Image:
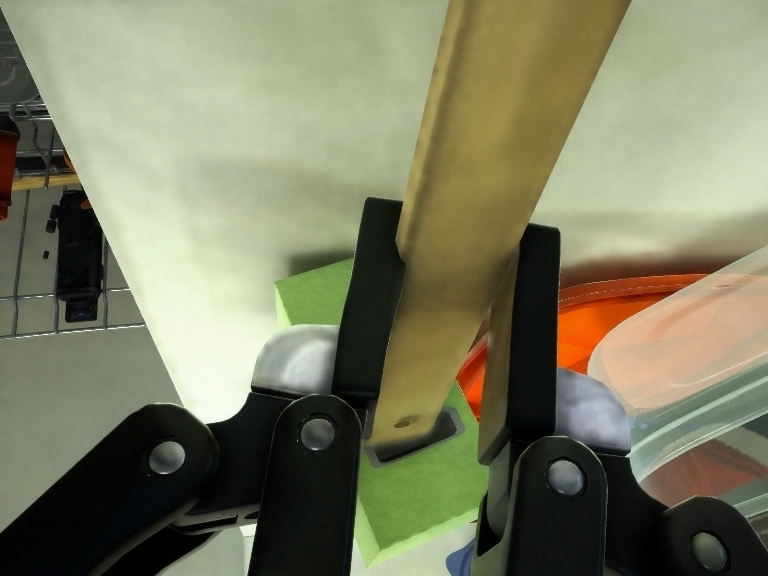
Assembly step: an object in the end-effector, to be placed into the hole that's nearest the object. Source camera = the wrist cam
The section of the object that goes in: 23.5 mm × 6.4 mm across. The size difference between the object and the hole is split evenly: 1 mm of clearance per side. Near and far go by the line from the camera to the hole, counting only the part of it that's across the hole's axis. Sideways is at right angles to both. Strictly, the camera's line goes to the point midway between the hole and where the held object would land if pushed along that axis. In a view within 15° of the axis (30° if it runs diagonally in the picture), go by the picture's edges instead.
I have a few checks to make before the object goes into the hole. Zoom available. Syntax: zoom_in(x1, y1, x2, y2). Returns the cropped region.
zoom_in(290, 270, 510, 490)
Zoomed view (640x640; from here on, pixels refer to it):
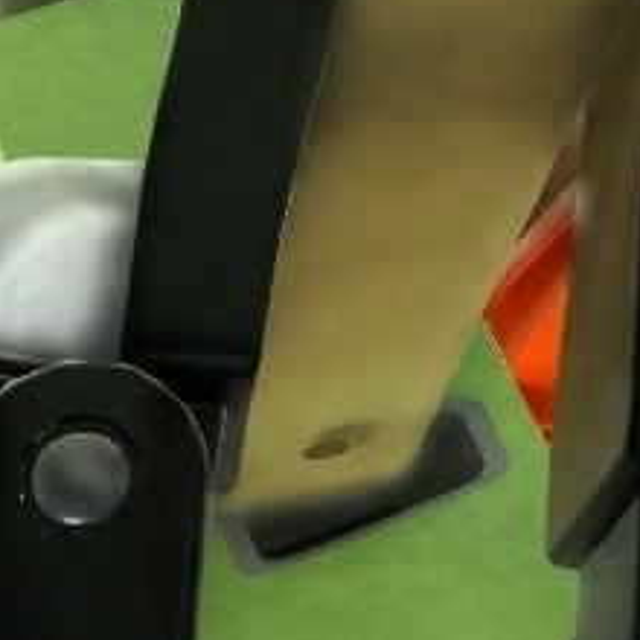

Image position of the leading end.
[288, 474]

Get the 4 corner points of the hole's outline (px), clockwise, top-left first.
[231, 490], [456, 401], [491, 475], [263, 568]

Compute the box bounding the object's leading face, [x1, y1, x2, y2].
[186, 434, 389, 516]

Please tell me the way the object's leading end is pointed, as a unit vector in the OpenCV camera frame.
[-0.10, 0.51, 0.85]

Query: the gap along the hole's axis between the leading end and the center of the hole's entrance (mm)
0 mm

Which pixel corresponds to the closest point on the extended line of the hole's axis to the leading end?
[363, 481]

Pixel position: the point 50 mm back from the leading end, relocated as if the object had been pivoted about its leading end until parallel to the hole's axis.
[360, 285]

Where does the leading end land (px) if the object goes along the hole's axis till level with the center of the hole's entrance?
[288, 475]

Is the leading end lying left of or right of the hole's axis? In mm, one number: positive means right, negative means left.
-7

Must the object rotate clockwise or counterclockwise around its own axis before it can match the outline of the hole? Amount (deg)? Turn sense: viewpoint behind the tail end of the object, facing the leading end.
Counterclockwise, 12 degrees

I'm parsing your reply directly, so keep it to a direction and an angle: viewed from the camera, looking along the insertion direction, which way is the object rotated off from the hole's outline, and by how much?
clockwise 12°

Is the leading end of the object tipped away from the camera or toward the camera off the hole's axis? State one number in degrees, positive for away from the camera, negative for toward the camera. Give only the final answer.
-1

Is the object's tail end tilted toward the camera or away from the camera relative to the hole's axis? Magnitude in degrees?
Away, 1 degree

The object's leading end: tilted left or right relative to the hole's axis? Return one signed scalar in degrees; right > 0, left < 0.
1
